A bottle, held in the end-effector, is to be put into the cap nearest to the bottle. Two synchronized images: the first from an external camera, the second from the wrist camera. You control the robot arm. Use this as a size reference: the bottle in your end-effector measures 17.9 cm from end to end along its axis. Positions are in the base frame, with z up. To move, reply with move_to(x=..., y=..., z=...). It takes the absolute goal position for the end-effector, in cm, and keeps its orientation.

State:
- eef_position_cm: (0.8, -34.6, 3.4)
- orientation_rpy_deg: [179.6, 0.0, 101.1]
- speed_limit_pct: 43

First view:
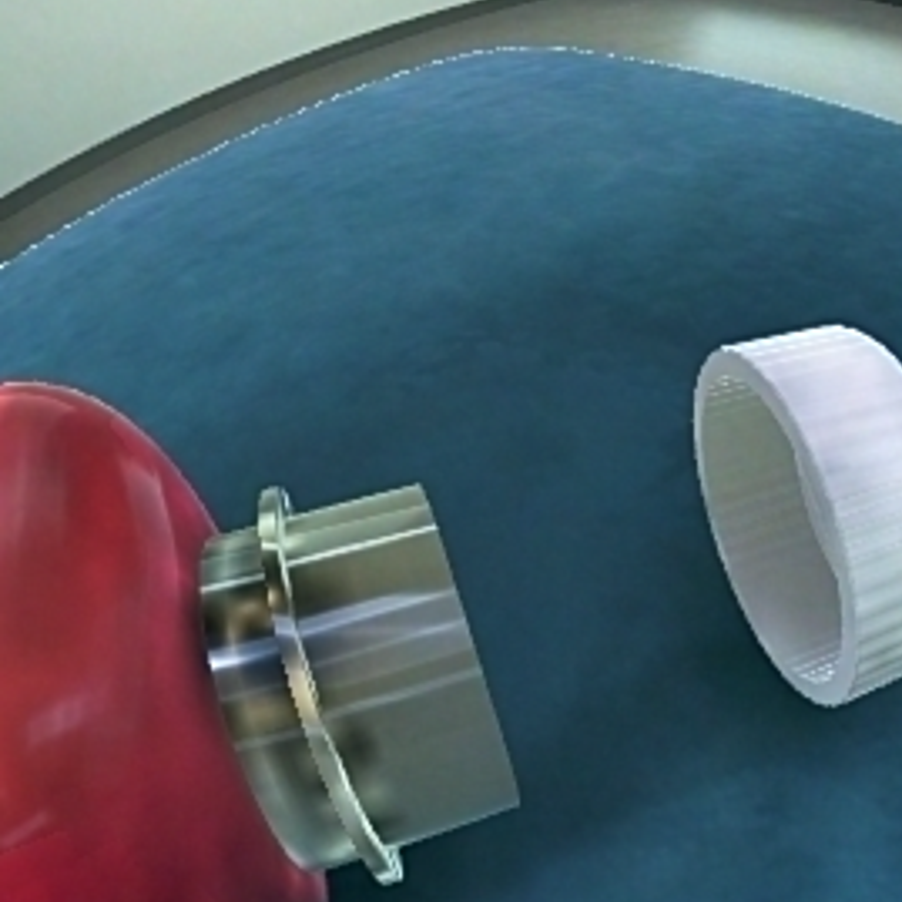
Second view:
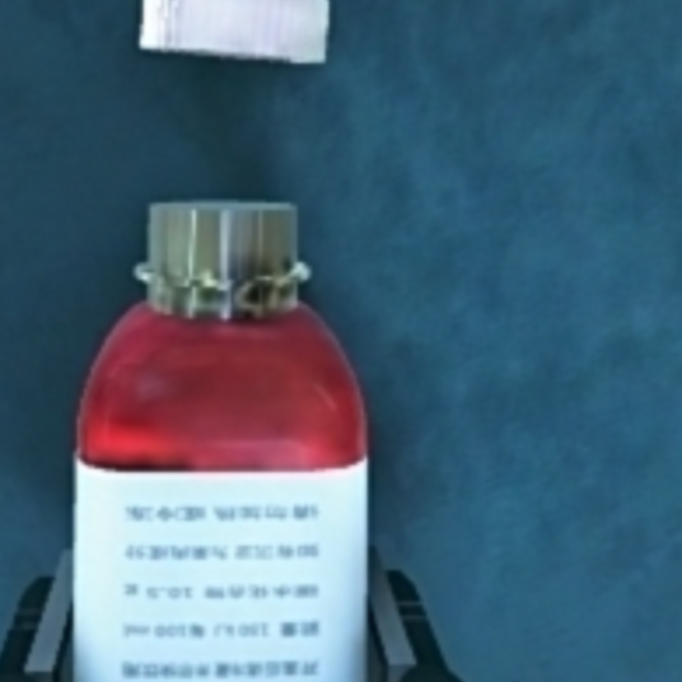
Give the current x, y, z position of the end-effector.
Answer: (0.8, -34.6, 3.4)
